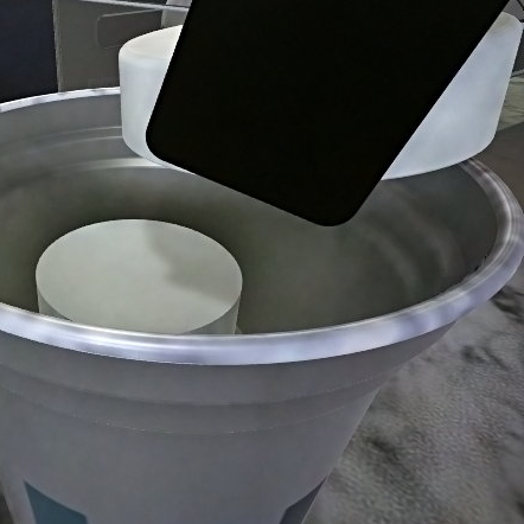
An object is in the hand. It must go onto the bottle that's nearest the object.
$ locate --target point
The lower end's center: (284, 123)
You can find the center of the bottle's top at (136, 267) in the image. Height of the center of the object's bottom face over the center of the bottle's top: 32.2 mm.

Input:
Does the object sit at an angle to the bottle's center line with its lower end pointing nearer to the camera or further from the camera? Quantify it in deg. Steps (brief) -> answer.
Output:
If it were straight, the object would be seen about 73° from end-on
It's seen about 73° from end-on
Its top leans 73 - 73 = 0°
Answer: 0°

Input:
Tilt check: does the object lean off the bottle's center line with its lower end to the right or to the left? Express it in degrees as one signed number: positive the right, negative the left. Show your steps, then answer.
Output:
Lower end at (284, 123)
10 mm back along its center line: (291, 51)
If it were straight, that would be at (297, 51)
The difference has a component of 6.0 px to the left
At about 7.97 px/mm, that's 6.0 / 7.97 = 0.8 mm
Its top leans asin(0.8 / 10) = 5° that way, so its lower end points to the right
Answer: 5

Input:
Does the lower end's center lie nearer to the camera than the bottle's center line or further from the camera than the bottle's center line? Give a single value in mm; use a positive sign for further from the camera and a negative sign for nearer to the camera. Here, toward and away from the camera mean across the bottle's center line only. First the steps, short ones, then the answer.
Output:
Lower end at (284, 123), bottle at (136, 267)
Gap along the axis ≈ 32.2 mm
Pushed straight on, it lands at (252, 300)
Its miss has a component of 19.4 px nearer to the camera
Scale that way ≈ 3.04 px/mm
Offset = 19.4 / 3.04 = 6.4 mm
Answer: -6.4

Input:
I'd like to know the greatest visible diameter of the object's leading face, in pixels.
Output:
369 px

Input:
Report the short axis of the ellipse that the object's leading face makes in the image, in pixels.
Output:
102 px
